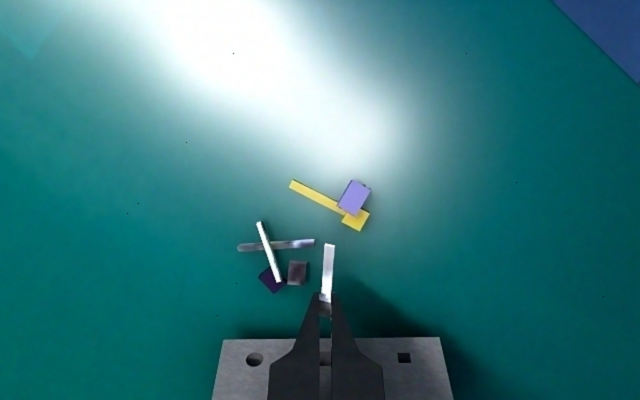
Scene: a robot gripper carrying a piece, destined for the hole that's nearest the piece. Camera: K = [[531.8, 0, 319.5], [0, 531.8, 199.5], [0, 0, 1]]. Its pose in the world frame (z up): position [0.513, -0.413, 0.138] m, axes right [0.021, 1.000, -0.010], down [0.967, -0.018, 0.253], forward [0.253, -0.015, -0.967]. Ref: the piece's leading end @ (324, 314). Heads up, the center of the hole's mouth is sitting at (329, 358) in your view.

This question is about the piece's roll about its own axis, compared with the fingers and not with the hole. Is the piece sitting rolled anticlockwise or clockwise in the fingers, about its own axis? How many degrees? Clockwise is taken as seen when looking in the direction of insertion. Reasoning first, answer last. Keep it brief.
Across its leading end, its midline runs from (314, 311) to (335, 316)
Square in the fingers, that would run from (313, 313) to (335, 314)
So it's rolled about 16° clockwise
Final answer: clockwise, 16°

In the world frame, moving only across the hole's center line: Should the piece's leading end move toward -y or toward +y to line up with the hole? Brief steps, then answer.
Move to the right ≈ 1.2 mm, along [0.00, 1.00, -0.01]
Move away from the viewer ≈ -8.0 mm, along [-0.35, -0.01, -0.94]
y: 1.2 × 1.0 + -8.0 × -0.01 = 1.3 mm
Final answer: +y

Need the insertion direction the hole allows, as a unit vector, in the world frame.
[0.94, 0.00, -0.35]

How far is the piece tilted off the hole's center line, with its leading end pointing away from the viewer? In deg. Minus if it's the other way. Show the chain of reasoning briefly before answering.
Leading end at (324, 314)
20 mm back along its center line: (327, 267)
If it were straight, that would be at (323, 267)
The difference has a component of 0.2 px toward the viewer
At about 2.27 px/mm, that's 0.2 / 2.27 = 0.1 mm
Its rear end leans asin(0.1 / 20) = 0° that way
Final answer: 0

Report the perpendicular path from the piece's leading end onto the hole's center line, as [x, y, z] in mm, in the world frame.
[2.8, 1.2, 7.5]

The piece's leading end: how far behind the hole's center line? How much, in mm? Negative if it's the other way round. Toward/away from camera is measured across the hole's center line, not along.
8.0

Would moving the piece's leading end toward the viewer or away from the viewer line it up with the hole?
toward

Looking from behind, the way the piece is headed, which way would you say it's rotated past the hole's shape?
Clockwise.

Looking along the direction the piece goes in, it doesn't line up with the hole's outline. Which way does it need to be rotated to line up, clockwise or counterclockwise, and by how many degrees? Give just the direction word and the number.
counterclockwise 16

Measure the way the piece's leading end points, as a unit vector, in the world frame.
[0.93, -0.07, -0.35]

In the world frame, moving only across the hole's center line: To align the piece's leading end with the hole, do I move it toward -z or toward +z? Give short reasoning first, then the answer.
Move to the right ≈ 1.2 mm, along [0.00, 1.00, -0.01]
Move away from the viewer ≈ -8.0 mm, along [-0.35, -0.01, -0.94]
z: 1.2 × -0.01 + -8.0 × -0.94 = 7.5 mm
Final answer: +z
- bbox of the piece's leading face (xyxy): [312, 308, 336, 319]
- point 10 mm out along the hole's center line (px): (328, 337)
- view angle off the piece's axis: 43°
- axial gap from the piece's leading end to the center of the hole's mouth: 12.0 mm
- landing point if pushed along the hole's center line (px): (325, 339)
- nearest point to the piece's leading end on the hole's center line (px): (328, 333)
